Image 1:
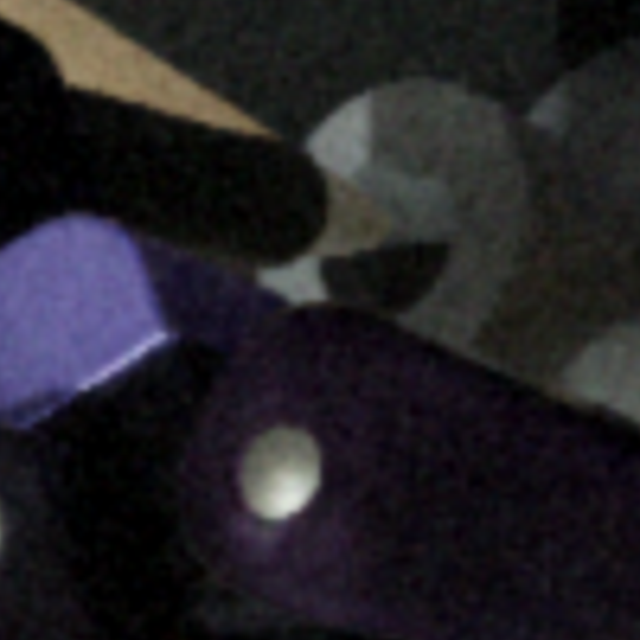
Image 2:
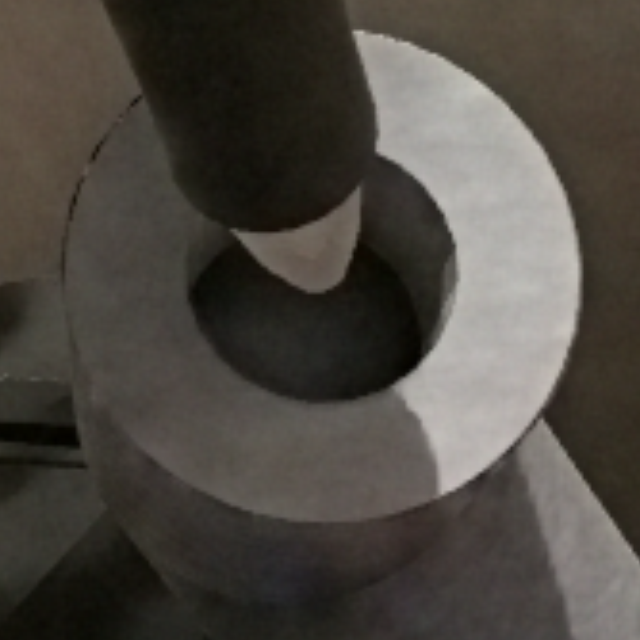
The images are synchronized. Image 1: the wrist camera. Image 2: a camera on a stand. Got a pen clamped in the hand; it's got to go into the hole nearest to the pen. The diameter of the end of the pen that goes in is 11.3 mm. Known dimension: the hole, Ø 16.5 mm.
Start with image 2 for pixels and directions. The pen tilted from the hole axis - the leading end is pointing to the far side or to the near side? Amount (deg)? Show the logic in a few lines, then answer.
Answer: Leading end at (317, 265)
20 mm back along its center line: (263, 119)
If it were straight, that would be at (346, 166)
The difference has a component of 26.9 px to the far side
At about 18.26 px/mm, that's 26.9 / 18.26 = 1.5 mm
Its rear end leans asin(1.5 / 20) = 4° that way, so its leading end points to the near side
Answer: Near side, 4 degrees
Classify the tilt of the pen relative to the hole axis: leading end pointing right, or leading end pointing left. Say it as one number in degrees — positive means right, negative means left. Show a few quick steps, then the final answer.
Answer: Leading end at (317, 265)
20 mm back along its center line: (263, 119)
If it were straight, that would be at (346, 166)
The difference has a component of 92.8 px left
At about 19.24 px/mm, that's 92.8 / 19.24 = 4.8 mm
Its rear end leans asin(4.8 / 20) = 14° that way, so its leading end points right
Answer: +14
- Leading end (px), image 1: (374, 227)
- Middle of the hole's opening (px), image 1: (385, 236)
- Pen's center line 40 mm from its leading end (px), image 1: (125, 170)
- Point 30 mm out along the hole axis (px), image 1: (164, 139)
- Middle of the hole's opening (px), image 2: (321, 269)
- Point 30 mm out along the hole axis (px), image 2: (368, 114)
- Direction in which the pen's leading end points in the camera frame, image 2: [0.23, 0.35, 0.91]
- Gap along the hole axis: 2.3 mm
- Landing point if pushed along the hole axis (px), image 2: (314, 274)
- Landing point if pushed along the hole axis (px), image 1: (389, 233)
